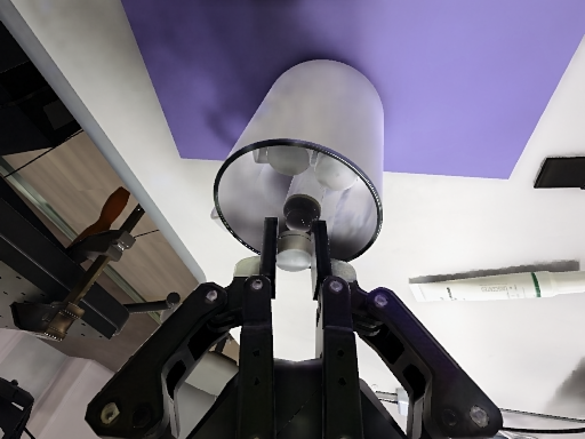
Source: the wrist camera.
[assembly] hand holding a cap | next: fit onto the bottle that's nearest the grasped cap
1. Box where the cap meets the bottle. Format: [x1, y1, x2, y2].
[240, 180, 360, 300]
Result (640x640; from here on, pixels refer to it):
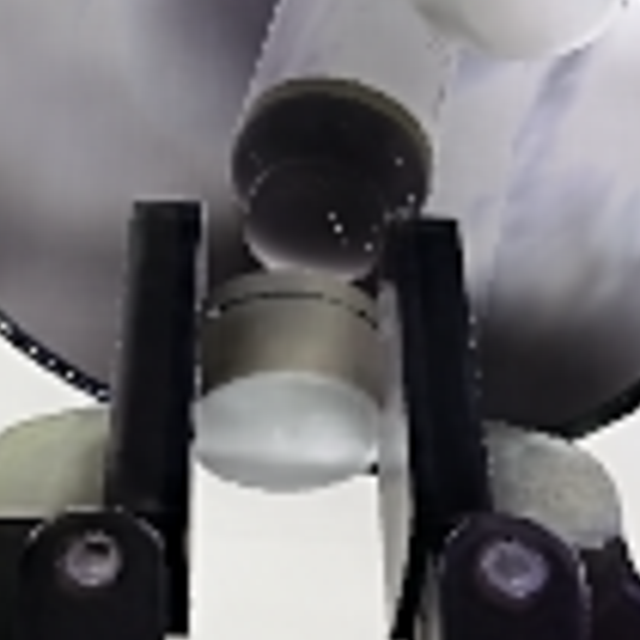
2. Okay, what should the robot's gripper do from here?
Tilt the cap's tail end 12° to the left, pivoting on its leading end. Move the cap 1.6 mm further from the camera. Then guide it straight on.
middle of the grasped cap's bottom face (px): (285, 333)
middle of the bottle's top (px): (311, 236)
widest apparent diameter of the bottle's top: 140 px
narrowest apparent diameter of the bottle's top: 96 px
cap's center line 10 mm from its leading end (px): (286, 409)
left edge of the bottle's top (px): (243, 218)
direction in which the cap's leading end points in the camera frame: [0.00, -0.73, 0.69]
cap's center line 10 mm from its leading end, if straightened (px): (265, 406)
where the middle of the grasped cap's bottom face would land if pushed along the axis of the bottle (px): (314, 227)
